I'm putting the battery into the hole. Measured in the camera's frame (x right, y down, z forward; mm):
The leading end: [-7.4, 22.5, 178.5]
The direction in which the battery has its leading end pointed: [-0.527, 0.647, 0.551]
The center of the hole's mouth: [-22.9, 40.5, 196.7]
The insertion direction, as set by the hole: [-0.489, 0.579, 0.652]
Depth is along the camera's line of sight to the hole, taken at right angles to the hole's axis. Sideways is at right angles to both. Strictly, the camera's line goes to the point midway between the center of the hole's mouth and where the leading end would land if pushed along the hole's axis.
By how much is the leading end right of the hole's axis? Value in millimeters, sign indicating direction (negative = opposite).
0

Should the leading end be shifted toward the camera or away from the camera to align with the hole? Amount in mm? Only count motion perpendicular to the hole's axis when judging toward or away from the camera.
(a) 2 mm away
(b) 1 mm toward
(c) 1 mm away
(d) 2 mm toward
d

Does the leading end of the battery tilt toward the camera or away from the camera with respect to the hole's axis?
toward
